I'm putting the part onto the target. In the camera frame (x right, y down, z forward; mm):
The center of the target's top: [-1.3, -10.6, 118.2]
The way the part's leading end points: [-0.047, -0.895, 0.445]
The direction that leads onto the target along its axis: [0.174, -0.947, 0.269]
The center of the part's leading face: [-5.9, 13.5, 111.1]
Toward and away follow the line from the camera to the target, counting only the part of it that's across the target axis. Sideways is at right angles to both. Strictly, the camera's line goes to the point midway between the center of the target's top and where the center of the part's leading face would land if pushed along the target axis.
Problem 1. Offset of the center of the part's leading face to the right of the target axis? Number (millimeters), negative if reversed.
0

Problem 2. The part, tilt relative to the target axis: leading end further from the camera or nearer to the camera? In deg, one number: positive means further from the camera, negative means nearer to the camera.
11.8

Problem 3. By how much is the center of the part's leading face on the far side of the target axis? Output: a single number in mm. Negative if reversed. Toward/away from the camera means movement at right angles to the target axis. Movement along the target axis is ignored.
0

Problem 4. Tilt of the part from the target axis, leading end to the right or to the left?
left
